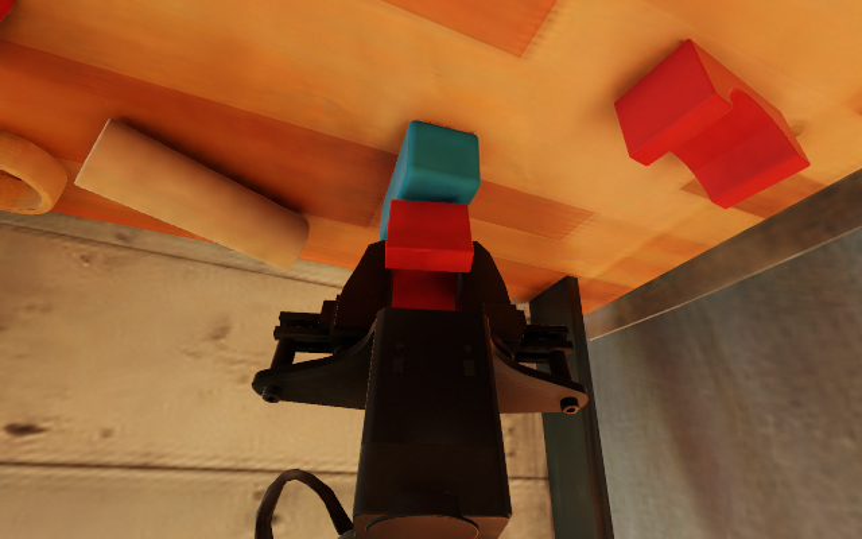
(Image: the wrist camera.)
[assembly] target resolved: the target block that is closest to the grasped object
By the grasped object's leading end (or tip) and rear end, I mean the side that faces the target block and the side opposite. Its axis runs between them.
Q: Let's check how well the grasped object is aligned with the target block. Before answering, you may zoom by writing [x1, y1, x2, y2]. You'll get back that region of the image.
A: [320, 130, 550, 360]
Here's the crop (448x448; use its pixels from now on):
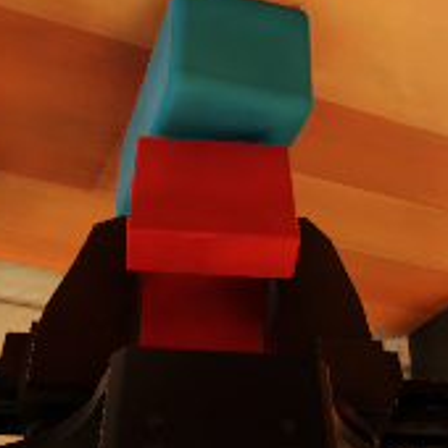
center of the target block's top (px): [202, 184]
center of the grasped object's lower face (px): [203, 254]
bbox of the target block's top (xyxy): [112, 83, 315, 258]
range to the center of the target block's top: 18.3 cm
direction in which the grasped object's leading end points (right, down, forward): [-0.01, -0.68, 0.73]
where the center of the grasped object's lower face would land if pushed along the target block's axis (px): [203, 200]

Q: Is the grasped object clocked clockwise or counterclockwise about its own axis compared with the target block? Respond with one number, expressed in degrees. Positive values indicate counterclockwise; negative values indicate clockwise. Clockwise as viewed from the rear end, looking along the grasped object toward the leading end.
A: 12

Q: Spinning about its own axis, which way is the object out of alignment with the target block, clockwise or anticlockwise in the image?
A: It's out anticlockwise.

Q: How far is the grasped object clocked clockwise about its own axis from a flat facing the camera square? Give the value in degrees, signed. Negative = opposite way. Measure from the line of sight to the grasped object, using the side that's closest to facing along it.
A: 3

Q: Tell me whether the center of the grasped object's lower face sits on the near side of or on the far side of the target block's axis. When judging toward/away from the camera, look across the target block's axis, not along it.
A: far side

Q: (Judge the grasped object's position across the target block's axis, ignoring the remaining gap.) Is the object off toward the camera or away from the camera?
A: away from the camera

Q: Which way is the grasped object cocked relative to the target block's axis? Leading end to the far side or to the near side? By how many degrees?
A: far side, 18°

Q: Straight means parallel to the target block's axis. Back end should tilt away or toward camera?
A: away
